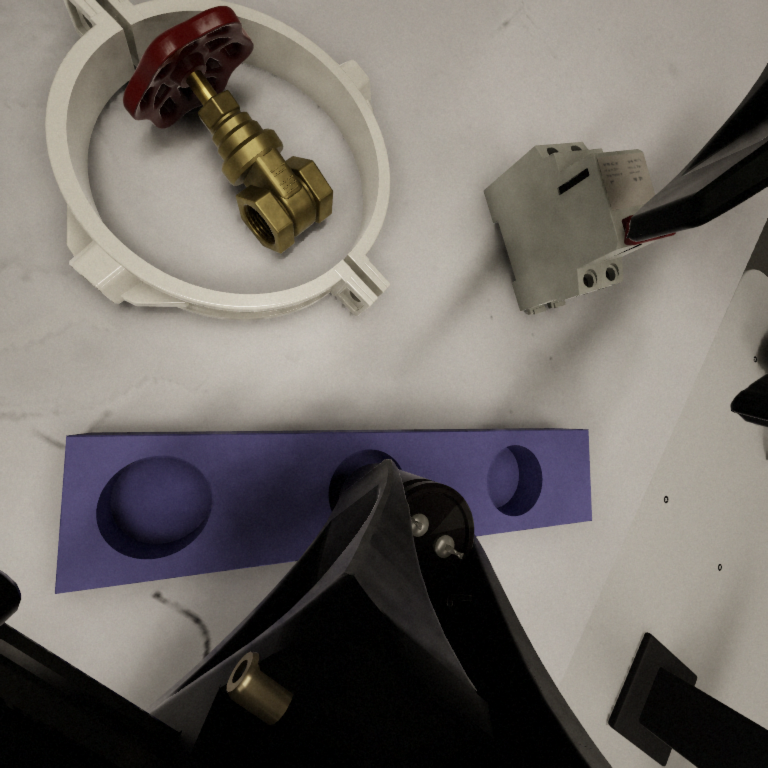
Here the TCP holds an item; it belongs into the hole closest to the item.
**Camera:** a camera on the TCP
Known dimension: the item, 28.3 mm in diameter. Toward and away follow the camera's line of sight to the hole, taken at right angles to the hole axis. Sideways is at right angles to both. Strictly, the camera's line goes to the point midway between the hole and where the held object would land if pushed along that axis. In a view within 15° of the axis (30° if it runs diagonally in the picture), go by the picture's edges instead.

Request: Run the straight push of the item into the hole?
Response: Not yet. Shift the item 0.2 cm toward the top of the picture and 0.3 cm toward the viewer. Then push it straight in.
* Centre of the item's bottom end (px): (372, 499)
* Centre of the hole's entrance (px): (368, 491)
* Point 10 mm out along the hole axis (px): (378, 496)
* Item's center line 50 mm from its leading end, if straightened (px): (437, 536)
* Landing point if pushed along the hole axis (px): (372, 499)
